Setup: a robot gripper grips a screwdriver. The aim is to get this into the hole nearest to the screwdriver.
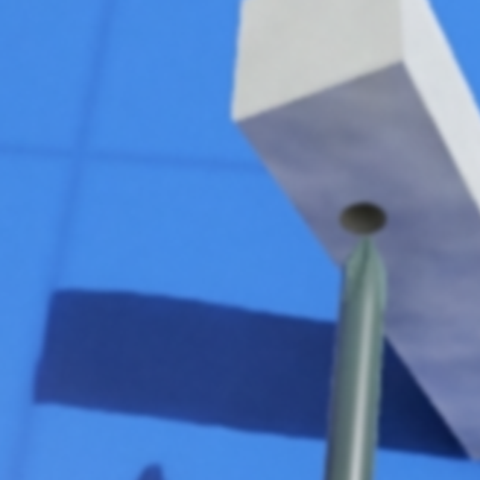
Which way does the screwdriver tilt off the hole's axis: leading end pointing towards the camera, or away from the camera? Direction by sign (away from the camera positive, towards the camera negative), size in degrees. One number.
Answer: -8.6

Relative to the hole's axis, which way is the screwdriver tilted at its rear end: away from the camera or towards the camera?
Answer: away

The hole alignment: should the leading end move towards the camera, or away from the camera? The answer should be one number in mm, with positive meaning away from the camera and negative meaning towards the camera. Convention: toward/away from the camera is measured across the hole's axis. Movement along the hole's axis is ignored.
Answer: +6.3

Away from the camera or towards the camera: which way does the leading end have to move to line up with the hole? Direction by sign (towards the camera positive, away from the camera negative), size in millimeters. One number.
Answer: -6.3

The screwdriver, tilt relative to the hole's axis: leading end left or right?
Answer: right

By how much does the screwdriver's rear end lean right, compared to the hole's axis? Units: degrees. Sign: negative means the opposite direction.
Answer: -4.4

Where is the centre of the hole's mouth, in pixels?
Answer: (362, 219)

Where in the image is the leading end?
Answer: (366, 239)

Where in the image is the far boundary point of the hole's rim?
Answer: (363, 235)

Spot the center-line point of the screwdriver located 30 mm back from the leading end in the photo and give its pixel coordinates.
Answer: (351, 441)

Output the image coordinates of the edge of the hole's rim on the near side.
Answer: (362, 202)

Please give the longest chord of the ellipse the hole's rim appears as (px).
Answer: 47 px

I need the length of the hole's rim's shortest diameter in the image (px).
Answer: 33 px

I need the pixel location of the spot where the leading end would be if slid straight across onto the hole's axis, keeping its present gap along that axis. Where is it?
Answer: (363, 269)

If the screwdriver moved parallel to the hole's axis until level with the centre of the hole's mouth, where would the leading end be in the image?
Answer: (365, 188)
